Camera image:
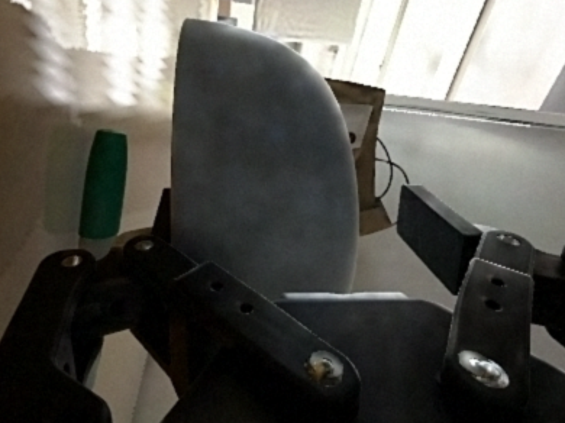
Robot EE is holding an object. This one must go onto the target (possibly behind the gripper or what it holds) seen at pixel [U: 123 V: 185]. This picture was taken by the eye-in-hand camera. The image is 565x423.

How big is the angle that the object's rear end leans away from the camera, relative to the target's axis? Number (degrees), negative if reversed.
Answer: +1

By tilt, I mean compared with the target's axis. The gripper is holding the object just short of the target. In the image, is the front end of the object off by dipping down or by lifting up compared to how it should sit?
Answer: down

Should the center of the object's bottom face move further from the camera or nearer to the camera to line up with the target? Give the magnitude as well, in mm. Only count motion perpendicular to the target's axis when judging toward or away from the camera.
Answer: Can't tell exactly from this view: probably between 10.0 mm nearer and 3.0 mm further. A closer look or another angle would help.

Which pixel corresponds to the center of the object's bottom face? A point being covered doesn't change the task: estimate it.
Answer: (190, 194)

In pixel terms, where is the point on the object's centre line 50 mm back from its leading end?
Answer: (287, 194)

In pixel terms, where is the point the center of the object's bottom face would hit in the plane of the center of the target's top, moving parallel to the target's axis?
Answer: (124, 185)
